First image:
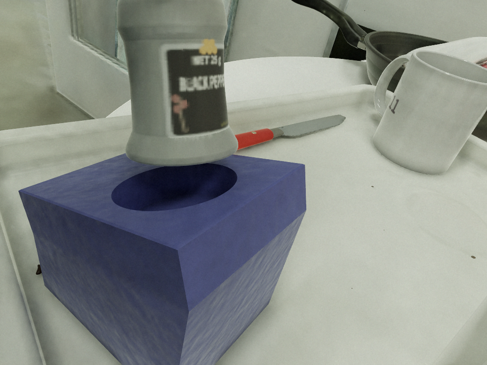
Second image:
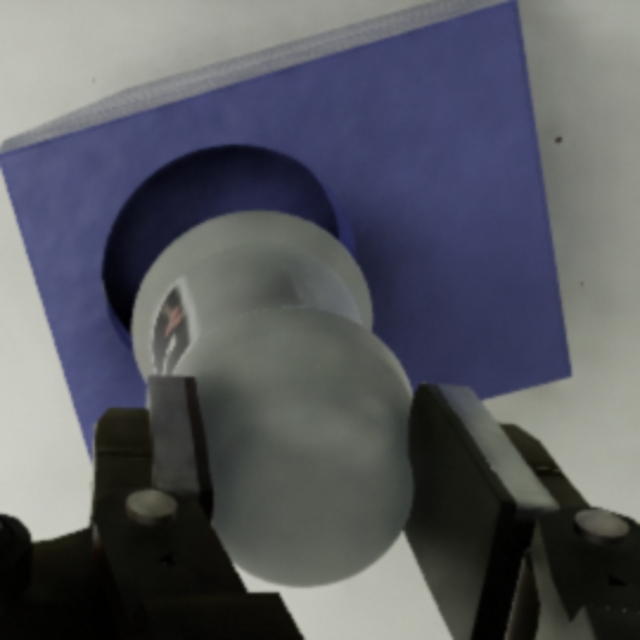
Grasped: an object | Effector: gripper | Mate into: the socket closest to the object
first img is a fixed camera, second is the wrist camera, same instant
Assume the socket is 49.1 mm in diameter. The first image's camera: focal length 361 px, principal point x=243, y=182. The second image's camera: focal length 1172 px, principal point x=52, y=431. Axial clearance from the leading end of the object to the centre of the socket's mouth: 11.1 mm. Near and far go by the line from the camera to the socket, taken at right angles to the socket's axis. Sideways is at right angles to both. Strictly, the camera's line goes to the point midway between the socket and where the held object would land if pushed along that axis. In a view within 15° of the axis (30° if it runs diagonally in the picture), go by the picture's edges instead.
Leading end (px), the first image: x=183, y=150
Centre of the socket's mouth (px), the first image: x=175, y=183
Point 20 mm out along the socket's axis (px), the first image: x=167, y=134
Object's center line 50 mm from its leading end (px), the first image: x=172, y=14
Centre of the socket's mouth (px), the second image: x=228, y=274
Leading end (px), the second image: x=249, y=324
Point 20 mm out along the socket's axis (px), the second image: x=242, y=300
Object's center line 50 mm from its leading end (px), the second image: x=288, y=441
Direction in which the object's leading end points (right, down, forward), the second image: [0.04, -0.43, 0.90]
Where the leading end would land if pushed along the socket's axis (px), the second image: x=241, y=309
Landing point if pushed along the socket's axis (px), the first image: x=187, y=176
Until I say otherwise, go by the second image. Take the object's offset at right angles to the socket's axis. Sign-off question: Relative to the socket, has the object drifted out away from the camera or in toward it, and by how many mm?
Out away from the camera, 7 mm
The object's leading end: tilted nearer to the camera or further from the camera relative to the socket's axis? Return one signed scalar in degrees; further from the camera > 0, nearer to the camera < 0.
-3
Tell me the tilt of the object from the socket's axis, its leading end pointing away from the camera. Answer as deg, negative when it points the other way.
-3
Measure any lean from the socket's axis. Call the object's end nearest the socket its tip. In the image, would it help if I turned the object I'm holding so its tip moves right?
No
